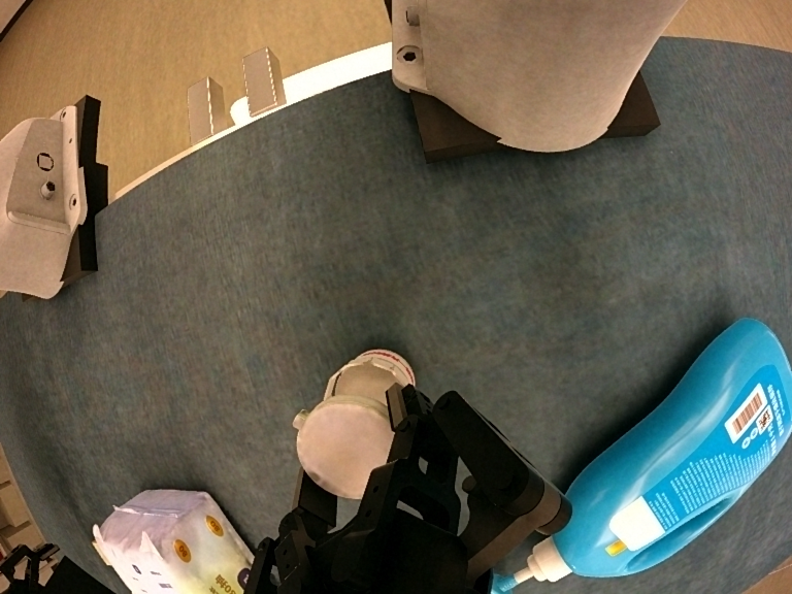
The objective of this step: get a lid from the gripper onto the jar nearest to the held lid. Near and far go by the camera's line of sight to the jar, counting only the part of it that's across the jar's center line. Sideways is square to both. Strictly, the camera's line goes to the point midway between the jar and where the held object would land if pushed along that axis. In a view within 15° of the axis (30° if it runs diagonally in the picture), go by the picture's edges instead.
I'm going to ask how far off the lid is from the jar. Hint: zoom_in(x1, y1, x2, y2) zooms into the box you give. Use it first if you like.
zoom_in(270, 310, 480, 520)
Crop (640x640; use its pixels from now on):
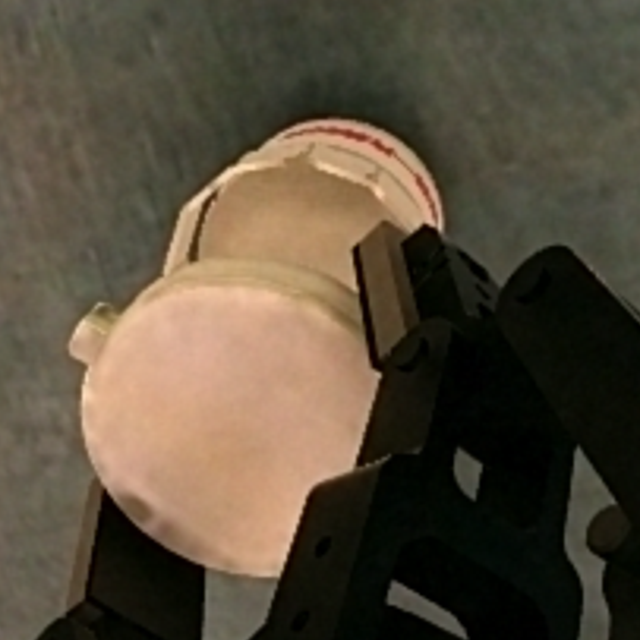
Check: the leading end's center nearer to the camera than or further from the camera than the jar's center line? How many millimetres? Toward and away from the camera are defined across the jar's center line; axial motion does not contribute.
further, 9.4 mm
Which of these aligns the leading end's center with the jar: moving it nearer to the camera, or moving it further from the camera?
nearer
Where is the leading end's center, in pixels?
[259, 403]
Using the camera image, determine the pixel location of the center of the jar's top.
[295, 289]
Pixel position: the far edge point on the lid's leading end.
[194, 514]
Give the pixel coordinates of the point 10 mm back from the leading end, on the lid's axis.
[246, 429]
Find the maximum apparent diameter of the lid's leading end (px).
320 px
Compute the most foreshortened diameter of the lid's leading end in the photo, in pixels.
274 px
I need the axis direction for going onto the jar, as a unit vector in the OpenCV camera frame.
[0.13, -0.06, 0.99]
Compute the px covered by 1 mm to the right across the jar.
5.4
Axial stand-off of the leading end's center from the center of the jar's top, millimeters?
27.5 mm
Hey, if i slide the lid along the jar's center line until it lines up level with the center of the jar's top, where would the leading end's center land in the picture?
[293, 339]
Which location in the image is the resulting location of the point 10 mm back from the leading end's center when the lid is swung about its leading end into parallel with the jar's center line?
[244, 430]
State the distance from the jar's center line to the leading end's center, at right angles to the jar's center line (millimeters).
10.3 mm
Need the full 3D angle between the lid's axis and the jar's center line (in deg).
2.0°
